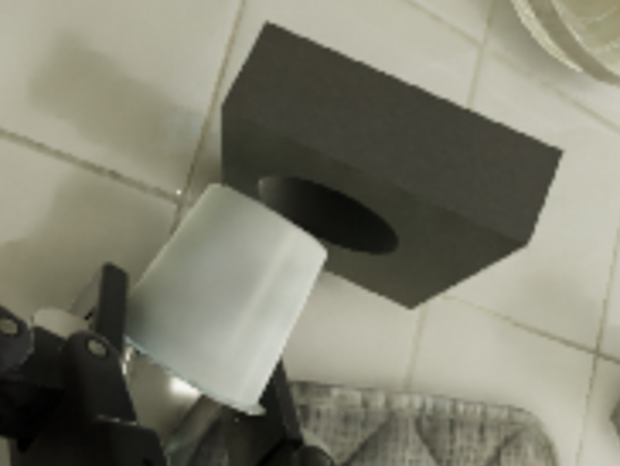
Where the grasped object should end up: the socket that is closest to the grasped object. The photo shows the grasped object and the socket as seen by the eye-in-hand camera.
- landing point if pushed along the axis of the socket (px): (281, 194)

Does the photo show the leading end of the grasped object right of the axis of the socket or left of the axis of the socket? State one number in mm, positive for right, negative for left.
-13.6

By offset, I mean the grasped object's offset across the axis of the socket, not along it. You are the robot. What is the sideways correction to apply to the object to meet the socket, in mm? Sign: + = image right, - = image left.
+13.6 mm
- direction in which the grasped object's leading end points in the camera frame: [0.51, -0.86, 0.04]

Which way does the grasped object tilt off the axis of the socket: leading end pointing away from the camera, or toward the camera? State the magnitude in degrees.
toward, 11°
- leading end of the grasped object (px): (270, 217)
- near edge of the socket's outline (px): (341, 192)
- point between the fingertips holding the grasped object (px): (177, 332)

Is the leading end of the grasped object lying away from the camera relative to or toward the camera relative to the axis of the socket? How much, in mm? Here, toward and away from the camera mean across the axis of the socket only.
Hard to tell from this view: somewhere between 5.0 mm toward and 7.0 mm away. A closer look or another angle would help.
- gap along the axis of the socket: 7.2 mm

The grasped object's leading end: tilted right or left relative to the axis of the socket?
right
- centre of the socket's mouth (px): (326, 217)
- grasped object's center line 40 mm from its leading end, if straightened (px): (203, 354)
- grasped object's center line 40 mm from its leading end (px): (192, 347)
